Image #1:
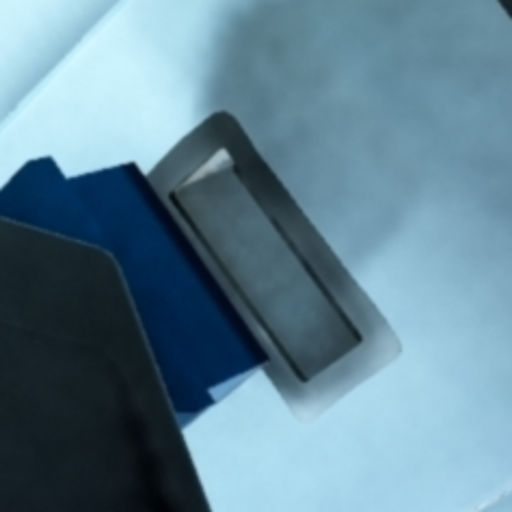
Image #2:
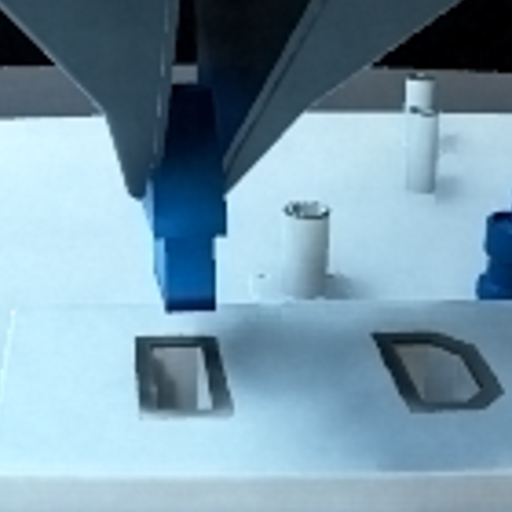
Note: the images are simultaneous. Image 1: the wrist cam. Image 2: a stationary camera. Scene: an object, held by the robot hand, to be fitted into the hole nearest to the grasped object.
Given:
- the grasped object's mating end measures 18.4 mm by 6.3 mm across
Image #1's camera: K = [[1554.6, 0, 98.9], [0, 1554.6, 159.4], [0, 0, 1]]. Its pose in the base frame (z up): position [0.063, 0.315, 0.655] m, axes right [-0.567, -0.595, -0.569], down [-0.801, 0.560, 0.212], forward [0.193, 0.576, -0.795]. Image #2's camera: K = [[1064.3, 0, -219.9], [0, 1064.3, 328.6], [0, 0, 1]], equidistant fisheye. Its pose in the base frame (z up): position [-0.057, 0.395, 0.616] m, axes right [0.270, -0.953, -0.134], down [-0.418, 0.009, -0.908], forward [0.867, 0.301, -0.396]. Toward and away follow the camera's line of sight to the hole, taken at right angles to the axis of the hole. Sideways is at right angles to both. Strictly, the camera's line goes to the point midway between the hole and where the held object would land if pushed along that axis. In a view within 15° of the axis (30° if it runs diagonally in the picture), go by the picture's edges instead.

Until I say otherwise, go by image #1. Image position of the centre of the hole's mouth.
(262, 265)

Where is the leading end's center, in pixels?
(176, 281)

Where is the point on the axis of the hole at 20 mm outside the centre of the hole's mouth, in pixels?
(126, 339)

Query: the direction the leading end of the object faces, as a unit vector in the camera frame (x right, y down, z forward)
[0.63, -0.15, 0.76]

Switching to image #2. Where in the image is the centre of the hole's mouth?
(180, 373)

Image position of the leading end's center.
(182, 289)

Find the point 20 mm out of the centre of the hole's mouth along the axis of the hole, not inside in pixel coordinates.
(183, 232)

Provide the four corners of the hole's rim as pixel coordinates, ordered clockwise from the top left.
(150, 342), (202, 342), (214, 408), (156, 408)

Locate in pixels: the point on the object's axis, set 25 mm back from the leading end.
(175, 100)

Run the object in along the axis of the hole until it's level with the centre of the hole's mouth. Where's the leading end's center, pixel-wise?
(181, 366)

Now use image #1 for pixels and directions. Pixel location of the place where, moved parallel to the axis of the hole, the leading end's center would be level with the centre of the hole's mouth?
(249, 243)

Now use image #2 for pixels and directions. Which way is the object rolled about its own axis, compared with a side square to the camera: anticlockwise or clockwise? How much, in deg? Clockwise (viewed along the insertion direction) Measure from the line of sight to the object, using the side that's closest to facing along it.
anticlockwise, 6.3°

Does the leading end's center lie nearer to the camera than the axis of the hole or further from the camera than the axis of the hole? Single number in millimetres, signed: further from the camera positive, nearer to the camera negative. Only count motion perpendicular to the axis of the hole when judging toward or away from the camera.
2.1

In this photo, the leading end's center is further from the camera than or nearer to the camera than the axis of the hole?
further

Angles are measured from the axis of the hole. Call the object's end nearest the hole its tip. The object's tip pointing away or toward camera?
toward

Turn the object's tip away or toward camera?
away

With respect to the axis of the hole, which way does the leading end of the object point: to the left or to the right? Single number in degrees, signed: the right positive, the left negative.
1.6
